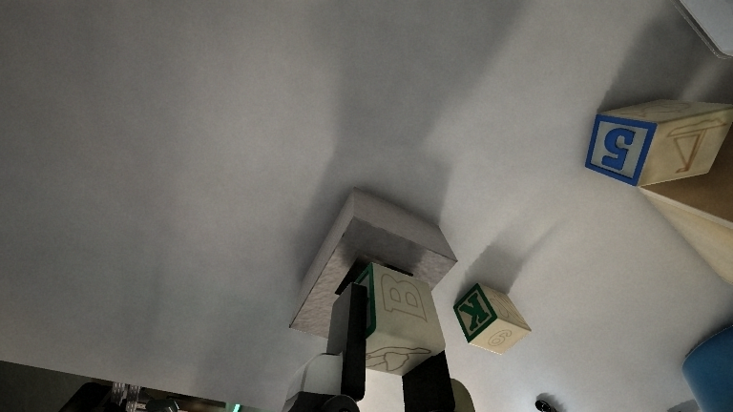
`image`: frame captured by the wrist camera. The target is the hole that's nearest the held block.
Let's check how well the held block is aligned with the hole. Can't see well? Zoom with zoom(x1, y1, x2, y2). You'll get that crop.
zoom(290, 220, 480, 410)
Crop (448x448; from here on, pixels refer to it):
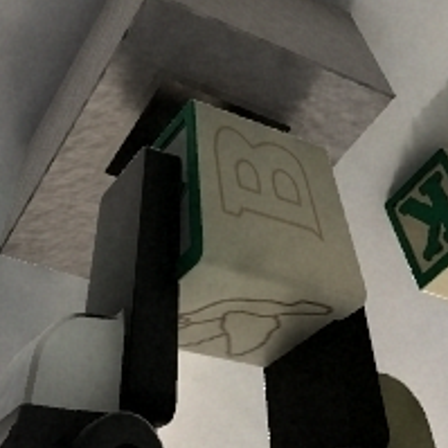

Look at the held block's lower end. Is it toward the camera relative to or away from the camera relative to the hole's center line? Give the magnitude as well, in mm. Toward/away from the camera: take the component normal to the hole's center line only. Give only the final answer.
Toward, 6.5 mm

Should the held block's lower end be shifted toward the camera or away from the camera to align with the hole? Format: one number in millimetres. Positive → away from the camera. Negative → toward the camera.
+6.5

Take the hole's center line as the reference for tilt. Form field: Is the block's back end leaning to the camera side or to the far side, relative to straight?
The back end leans 7° to the far side.

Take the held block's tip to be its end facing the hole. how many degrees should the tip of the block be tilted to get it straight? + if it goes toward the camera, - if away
-7°

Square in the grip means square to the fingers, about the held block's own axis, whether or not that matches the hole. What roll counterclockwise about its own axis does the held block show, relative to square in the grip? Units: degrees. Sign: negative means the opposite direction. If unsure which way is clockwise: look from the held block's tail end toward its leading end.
-2

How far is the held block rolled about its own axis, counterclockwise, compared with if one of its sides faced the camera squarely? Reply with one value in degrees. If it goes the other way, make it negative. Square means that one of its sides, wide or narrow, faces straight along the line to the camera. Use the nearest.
-35

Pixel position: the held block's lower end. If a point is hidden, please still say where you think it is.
[221, 162]

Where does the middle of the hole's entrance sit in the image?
[196, 150]

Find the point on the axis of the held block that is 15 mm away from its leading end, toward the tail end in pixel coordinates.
[228, 233]

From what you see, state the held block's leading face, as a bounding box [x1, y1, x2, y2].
[121, 94, 326, 217]

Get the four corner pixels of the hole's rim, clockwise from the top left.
[164, 77], [292, 127], [223, 213], [103, 173]

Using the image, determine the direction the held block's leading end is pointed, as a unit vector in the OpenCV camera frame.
[-0.03, -0.58, 0.81]

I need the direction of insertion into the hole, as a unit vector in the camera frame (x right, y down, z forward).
[-0.04, -0.47, 0.88]

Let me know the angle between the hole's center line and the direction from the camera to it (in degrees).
46 degrees

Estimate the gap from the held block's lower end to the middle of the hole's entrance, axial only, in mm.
10.1 mm

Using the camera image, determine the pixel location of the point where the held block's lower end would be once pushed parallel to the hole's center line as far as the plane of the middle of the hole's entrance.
[216, 126]
